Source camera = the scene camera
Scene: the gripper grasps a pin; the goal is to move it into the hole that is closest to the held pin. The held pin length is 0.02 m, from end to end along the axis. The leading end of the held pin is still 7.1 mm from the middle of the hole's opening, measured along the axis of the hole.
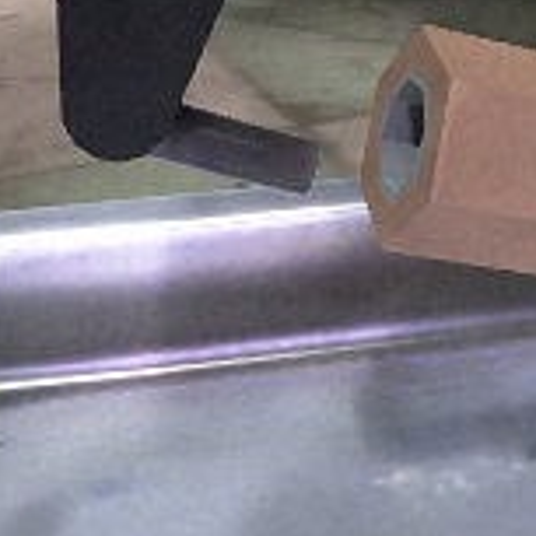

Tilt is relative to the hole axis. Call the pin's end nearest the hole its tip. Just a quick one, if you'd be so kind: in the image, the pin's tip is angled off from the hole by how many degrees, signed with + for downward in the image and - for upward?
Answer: +5°
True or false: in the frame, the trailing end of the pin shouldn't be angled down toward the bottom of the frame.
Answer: False
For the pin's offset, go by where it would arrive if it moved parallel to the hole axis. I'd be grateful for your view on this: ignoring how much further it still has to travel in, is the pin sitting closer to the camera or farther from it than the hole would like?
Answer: farther
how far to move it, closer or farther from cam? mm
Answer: closer, 1.7 mm
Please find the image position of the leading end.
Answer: (310, 170)
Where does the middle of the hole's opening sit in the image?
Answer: (401, 134)
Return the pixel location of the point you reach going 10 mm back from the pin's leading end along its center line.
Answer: (200, 140)
